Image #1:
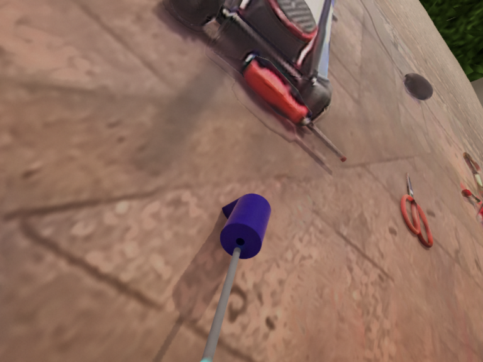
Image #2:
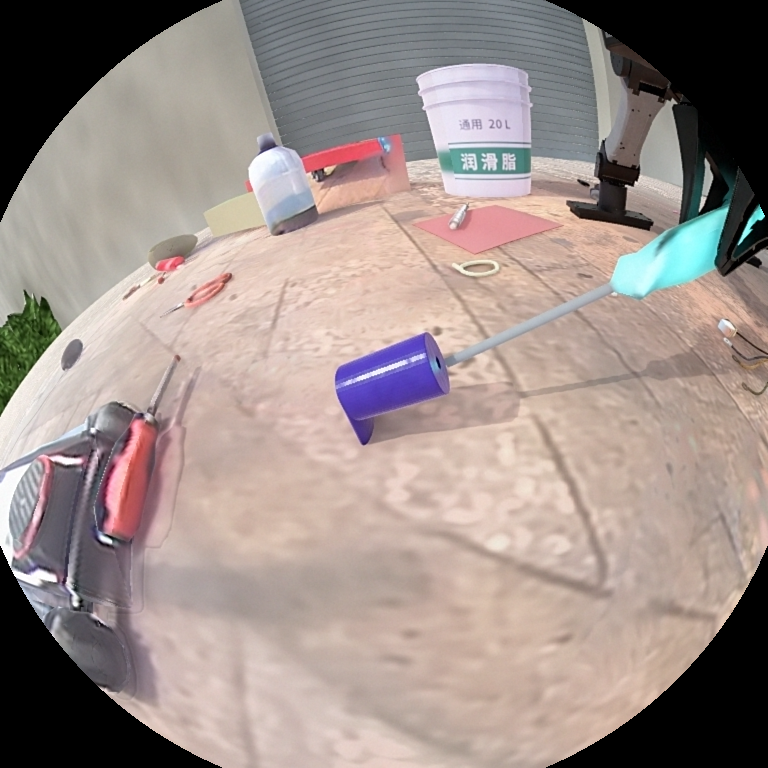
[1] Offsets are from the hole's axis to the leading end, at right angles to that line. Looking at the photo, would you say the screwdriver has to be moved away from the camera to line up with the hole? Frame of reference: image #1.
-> No
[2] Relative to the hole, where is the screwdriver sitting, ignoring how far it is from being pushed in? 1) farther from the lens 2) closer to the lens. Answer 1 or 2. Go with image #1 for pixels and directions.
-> 1
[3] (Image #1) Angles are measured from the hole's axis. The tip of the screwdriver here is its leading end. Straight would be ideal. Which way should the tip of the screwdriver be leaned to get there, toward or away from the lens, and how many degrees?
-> Toward the lens, 6°
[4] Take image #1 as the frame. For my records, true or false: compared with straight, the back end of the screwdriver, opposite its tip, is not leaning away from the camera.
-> True
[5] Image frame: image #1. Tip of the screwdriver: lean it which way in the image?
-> Right
